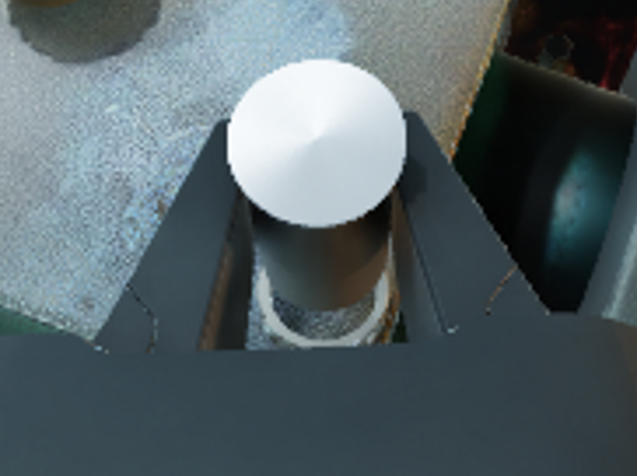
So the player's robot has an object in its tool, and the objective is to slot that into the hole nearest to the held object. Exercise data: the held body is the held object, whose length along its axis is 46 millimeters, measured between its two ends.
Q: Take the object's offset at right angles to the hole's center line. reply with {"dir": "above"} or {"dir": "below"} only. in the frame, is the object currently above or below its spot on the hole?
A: {"dir": "below"}
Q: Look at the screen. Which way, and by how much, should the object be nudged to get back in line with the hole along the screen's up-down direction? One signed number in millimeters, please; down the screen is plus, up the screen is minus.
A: -5.0 mm
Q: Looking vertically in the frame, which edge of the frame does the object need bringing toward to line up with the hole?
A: The top edge
